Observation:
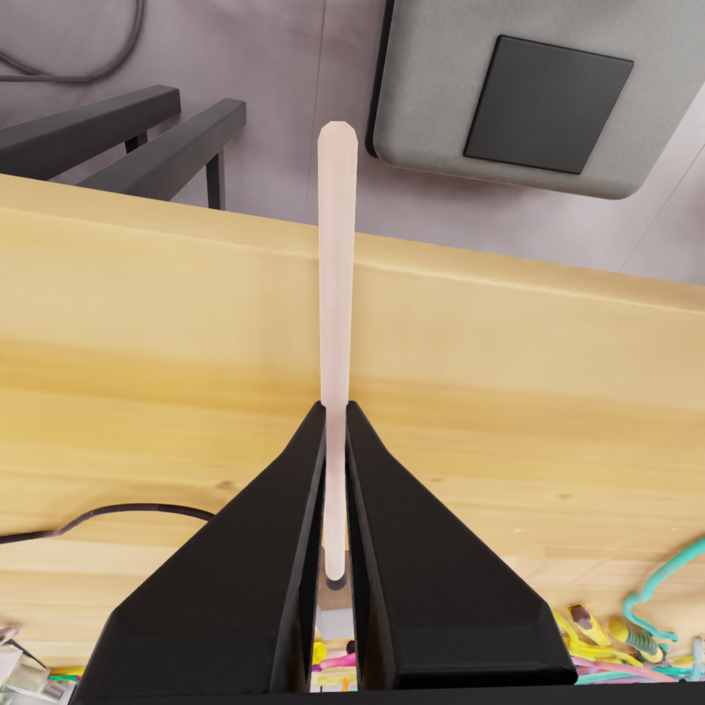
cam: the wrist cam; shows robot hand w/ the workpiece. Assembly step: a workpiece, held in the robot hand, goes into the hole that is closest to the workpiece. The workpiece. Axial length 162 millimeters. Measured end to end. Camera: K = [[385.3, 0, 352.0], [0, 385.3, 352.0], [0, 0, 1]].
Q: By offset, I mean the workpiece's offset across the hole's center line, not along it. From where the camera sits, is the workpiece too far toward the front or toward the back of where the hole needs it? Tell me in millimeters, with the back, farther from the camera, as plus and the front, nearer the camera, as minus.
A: -2.4 mm
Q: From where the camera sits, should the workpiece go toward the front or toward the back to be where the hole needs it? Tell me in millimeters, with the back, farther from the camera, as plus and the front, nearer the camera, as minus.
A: +2.4 mm
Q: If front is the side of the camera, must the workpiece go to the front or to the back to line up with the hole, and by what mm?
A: To the back, 2.4 mm.
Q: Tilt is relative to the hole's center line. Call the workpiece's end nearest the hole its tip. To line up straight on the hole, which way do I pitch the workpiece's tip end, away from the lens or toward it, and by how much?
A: Away from the lens, 7°
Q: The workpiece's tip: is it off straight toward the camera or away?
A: Toward, by 7°.
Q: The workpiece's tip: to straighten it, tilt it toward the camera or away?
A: Away, by 7°.
